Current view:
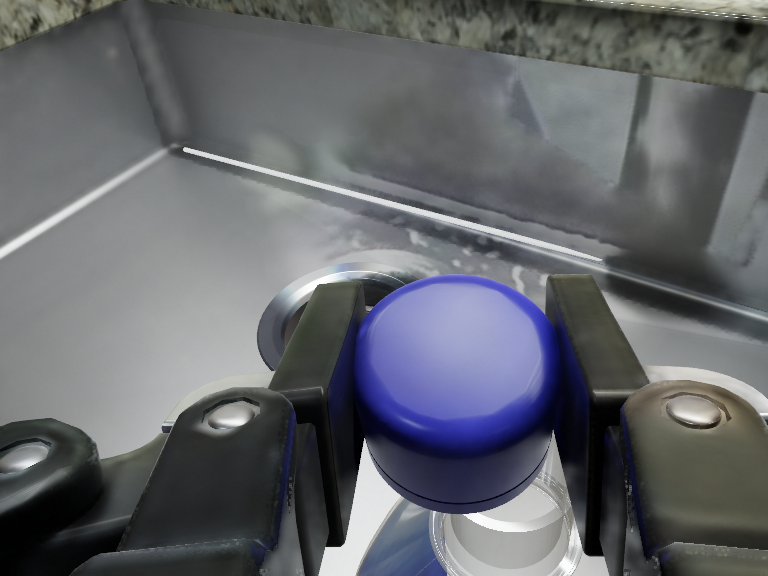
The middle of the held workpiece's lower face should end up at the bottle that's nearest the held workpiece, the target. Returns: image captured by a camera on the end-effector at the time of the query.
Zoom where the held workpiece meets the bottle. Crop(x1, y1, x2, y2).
crop(200, 156, 620, 576)
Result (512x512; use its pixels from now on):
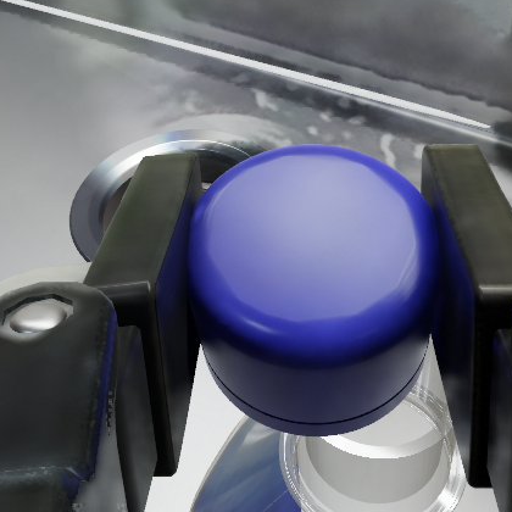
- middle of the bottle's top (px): (375, 378)
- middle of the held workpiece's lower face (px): (312, 327)
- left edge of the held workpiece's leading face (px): (202, 323)
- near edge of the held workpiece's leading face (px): (309, 437)
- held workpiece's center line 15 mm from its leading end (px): (310, 265)
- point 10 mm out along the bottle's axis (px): (377, 337)
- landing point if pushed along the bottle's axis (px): (316, 391)

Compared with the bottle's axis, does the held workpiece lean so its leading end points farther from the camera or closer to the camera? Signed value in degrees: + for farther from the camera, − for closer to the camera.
7.8

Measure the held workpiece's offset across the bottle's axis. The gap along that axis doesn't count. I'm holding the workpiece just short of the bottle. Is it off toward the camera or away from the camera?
It's off toward the camera.

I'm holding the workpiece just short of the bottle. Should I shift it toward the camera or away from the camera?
I should shift it away from the camera.
